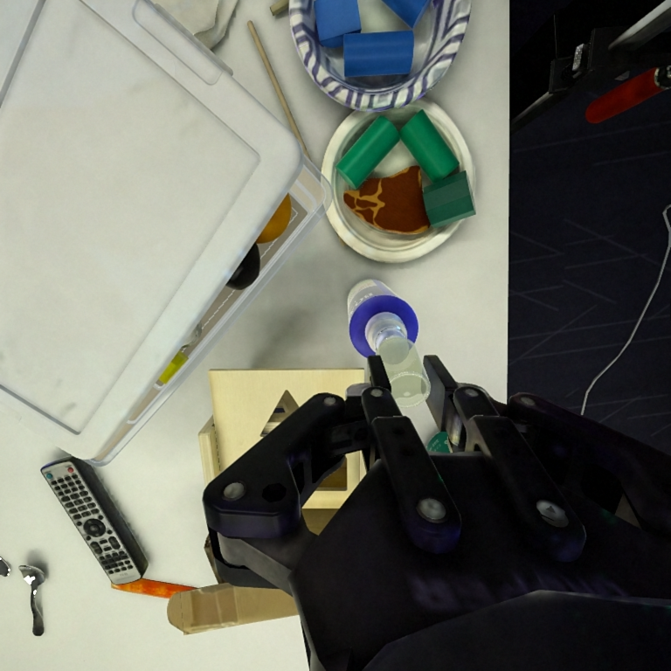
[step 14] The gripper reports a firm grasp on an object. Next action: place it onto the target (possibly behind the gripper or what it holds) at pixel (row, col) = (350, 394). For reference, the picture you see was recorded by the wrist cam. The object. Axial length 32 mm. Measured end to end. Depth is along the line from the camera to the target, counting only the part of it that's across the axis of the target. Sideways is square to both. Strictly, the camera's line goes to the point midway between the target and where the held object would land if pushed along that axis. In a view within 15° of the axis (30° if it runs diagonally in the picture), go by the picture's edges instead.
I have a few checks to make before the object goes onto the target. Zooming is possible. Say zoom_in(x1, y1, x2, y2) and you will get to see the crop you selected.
zoom_in(330, 320, 440, 430)
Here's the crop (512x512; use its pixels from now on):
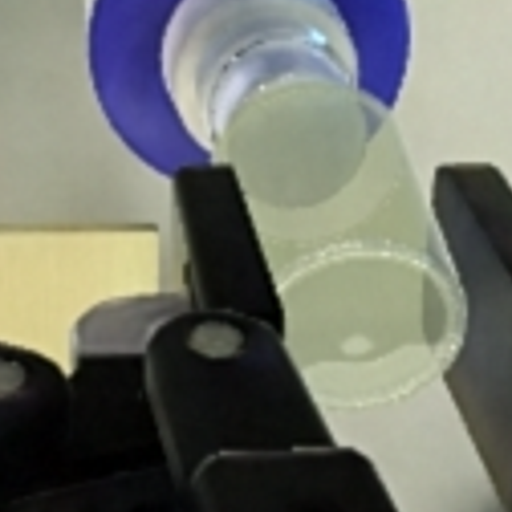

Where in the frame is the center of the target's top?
[296, 142]

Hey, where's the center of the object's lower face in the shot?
[308, 166]

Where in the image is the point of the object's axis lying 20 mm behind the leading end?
[337, 263]

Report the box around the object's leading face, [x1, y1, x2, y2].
[210, 80, 406, 246]

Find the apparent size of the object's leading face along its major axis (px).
199

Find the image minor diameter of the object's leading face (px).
163

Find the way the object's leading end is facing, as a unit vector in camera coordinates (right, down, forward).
[0.00, -0.48, 0.88]

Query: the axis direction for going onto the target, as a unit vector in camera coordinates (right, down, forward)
[0.02, -0.26, 0.96]

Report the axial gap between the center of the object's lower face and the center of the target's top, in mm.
3.2

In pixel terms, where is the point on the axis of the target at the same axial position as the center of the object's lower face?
[301, 150]

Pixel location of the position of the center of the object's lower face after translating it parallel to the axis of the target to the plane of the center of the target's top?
[303, 157]

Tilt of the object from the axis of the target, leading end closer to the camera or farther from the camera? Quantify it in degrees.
12° closer

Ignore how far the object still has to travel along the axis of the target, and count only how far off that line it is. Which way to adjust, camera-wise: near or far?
Near.
